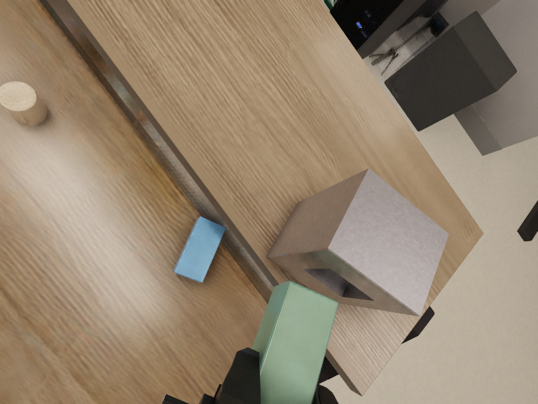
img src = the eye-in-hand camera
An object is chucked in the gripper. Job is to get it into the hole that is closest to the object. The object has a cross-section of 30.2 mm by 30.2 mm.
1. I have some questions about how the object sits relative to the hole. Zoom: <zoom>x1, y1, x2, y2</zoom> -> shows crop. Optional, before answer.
<zoom>180, 154, 430, 404</zoom>
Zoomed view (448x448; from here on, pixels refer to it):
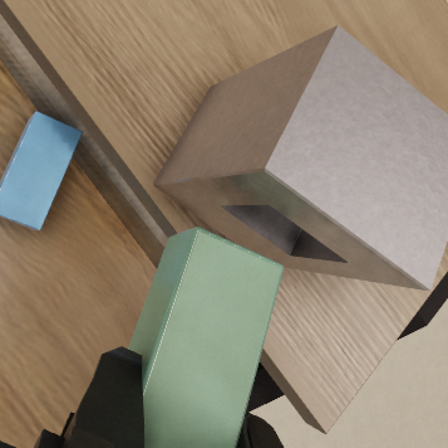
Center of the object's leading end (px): (223, 249)
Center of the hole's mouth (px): (280, 232)
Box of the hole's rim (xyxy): [219, 204, 349, 263]
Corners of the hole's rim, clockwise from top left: (219, 205), (268, 204), (349, 263), (289, 255)
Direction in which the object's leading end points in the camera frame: [0.35, -0.83, 0.43]
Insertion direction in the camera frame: [0.50, -0.78, 0.37]
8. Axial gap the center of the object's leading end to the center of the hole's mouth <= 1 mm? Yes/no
No
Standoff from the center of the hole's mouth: 14.3 mm
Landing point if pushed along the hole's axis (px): (243, 210)
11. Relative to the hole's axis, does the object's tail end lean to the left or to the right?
Right
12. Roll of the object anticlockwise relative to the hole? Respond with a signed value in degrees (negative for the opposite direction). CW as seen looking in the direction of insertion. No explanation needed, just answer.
8
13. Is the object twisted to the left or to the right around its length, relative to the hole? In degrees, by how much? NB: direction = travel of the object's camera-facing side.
8° left
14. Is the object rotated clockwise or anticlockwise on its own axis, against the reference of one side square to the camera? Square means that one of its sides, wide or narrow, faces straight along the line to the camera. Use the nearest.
Clockwise
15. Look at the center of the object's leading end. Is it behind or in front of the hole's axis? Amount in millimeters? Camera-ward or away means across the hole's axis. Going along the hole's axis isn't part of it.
2.3 mm in front
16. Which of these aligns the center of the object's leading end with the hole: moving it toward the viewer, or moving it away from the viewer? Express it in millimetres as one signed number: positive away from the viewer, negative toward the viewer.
2.3
